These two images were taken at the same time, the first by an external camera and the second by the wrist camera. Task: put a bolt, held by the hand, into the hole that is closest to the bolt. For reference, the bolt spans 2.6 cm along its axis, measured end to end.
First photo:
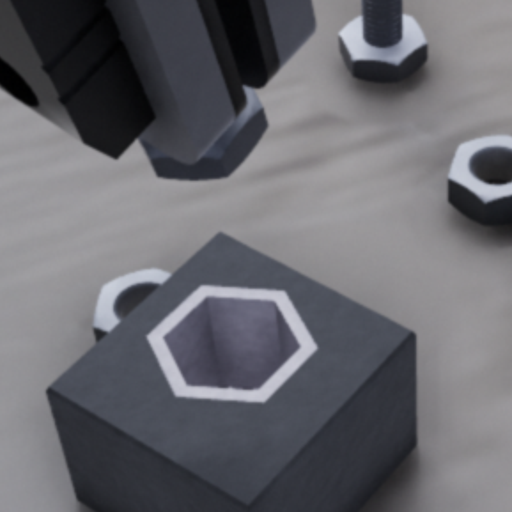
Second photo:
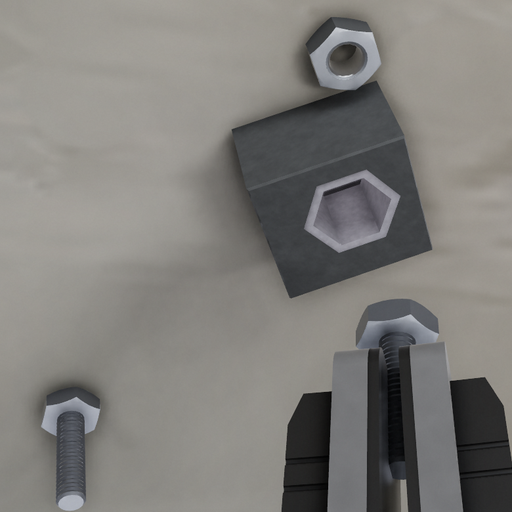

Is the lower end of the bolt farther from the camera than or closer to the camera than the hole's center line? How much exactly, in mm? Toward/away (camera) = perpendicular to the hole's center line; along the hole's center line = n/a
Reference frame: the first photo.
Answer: Farther, 0.4 mm
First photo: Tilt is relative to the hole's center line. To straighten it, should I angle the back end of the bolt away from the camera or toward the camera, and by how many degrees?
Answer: Away from the camera, 13 degrees
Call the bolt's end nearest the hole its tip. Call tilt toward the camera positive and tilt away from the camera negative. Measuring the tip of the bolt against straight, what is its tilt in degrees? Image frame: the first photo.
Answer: -13°
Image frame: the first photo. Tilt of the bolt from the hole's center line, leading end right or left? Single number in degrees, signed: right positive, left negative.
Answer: 7
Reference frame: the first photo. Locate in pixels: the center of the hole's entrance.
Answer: (231, 342)
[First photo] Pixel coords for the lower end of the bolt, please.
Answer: (200, 129)
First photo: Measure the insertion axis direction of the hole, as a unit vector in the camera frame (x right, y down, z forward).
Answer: [0.01, 0.64, 0.77]
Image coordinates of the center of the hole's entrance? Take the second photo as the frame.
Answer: (352, 212)
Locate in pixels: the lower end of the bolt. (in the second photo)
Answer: (396, 322)
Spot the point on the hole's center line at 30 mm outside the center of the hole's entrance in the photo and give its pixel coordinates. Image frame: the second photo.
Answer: (394, 322)
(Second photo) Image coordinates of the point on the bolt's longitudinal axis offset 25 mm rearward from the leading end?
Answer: (402, 461)
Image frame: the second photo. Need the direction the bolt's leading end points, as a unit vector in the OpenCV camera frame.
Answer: [0.00, -0.70, 0.72]
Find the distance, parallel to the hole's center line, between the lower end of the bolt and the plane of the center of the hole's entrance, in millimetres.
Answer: 30.2 mm
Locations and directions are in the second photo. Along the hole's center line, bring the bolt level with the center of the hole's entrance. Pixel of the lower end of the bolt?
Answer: (353, 210)
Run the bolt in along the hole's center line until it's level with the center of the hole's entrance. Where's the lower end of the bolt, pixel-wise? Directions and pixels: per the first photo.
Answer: (231, 339)
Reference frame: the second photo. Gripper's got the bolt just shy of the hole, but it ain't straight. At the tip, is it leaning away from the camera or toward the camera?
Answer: Toward
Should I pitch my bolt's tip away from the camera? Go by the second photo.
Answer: Yes.
